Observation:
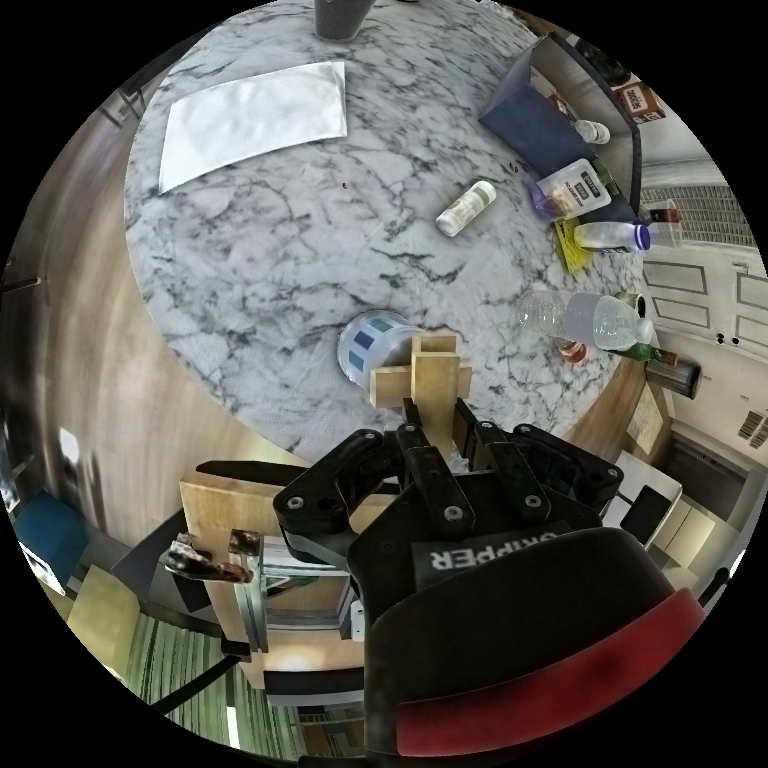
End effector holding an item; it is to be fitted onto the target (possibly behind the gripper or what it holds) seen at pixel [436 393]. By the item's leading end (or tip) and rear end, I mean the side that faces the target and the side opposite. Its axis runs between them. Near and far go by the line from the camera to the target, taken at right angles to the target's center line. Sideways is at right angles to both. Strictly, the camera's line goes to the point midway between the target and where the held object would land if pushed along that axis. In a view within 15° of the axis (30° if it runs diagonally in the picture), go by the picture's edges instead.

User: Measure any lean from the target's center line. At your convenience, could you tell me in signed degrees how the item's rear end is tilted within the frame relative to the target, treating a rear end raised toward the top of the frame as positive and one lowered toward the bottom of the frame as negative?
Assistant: -8.6°
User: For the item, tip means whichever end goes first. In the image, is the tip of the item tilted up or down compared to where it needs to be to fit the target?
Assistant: up
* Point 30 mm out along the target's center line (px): [459, 410]
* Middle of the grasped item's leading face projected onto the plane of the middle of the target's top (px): [425, 406]
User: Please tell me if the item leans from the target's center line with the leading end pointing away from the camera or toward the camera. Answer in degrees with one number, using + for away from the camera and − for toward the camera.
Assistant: 12.3
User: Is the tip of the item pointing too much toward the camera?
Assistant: No
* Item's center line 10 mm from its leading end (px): [433, 416]
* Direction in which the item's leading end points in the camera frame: [-0.03, -0.29, 0.96]
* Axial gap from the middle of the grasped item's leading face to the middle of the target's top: 6.9 mm
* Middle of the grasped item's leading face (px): [430, 410]
